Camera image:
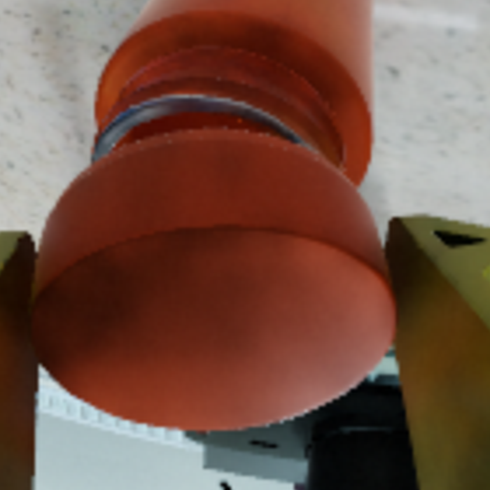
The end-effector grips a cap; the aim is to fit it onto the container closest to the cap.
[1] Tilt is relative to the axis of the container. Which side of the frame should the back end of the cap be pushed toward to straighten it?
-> Left
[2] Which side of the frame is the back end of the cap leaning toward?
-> Right
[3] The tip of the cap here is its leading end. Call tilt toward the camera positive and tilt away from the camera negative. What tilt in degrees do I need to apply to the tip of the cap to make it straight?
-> +4°
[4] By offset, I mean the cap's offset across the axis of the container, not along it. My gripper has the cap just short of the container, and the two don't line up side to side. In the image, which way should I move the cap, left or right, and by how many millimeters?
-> Left, 2.4 mm
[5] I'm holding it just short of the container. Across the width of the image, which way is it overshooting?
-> To the right.
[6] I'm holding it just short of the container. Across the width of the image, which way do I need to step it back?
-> To the left.
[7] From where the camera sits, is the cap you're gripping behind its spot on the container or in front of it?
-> Behind
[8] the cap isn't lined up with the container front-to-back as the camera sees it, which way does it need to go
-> forward, toward the camera
